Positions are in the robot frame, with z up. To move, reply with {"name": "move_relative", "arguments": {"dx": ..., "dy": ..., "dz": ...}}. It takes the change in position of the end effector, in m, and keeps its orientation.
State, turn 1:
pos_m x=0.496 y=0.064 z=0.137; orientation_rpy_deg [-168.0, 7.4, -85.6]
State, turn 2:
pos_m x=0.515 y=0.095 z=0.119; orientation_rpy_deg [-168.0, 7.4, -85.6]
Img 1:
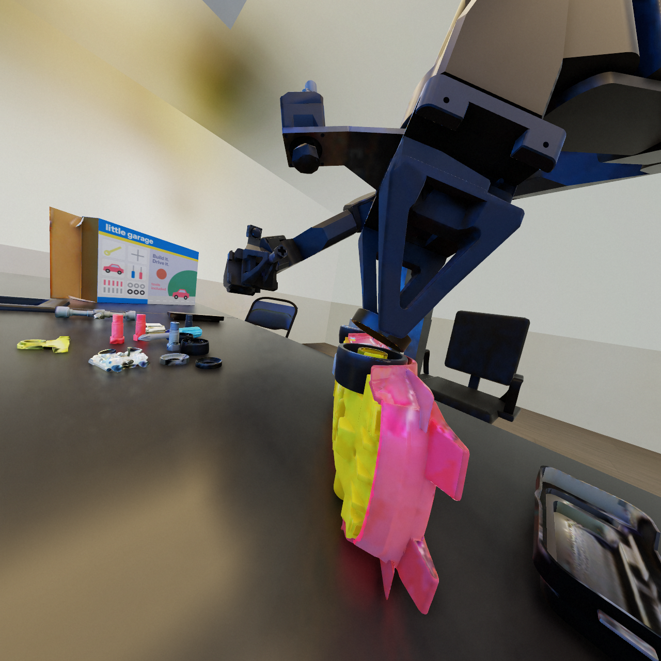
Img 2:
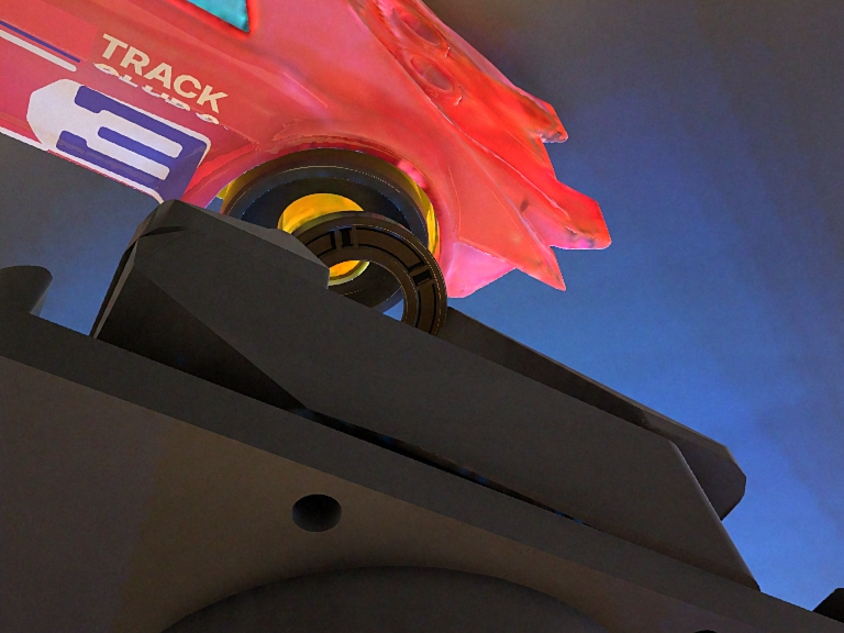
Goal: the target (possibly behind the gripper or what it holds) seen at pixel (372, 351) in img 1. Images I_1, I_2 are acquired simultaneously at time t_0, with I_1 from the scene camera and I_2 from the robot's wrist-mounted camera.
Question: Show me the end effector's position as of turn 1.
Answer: x=0.496 y=0.064 z=0.137

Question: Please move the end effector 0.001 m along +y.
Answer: {"name": "move_relative", "arguments": {"dx": 0.000, "dy": 0.001, "dz": 0.000}}
